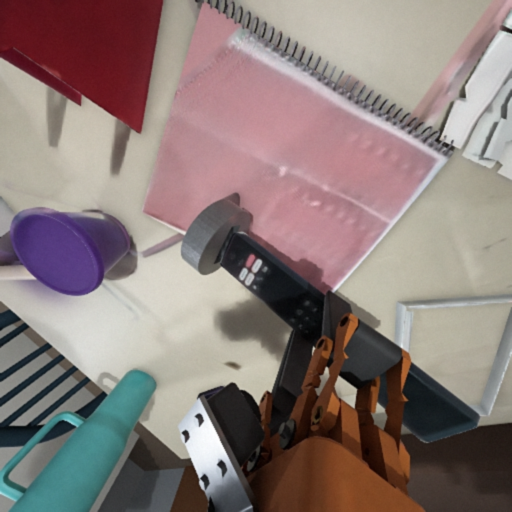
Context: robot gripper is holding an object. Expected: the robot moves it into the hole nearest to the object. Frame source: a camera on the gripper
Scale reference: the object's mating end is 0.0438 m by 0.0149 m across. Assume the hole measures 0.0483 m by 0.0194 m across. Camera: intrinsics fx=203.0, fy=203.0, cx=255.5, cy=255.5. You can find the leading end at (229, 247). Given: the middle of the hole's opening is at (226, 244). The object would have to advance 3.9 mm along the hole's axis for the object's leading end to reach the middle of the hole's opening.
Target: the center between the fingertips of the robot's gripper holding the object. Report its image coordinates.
(318, 319)

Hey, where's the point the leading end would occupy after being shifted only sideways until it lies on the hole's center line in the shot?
(229, 247)

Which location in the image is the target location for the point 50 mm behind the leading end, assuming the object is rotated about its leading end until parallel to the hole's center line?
(267, 276)

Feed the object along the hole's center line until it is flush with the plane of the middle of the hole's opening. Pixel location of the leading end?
(226, 244)

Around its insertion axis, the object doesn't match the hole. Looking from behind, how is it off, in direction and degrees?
Counter-clockwise by 7°

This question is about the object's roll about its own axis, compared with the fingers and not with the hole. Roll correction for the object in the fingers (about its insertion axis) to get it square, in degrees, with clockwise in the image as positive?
6°

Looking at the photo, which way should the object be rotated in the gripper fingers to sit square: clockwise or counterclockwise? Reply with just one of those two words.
clockwise

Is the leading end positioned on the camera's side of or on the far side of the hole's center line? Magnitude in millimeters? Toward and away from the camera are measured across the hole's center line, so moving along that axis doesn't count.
Unclear from this view: probably between 11 mm to the camera's side and 2 mm to the far side. A closer look or another angle would help.

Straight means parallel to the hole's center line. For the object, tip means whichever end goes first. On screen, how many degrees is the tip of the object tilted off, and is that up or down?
2°, up

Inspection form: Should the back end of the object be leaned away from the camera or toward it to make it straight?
The back end should be leaned 3° away from the camera.

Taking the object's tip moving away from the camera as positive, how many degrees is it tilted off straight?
3°
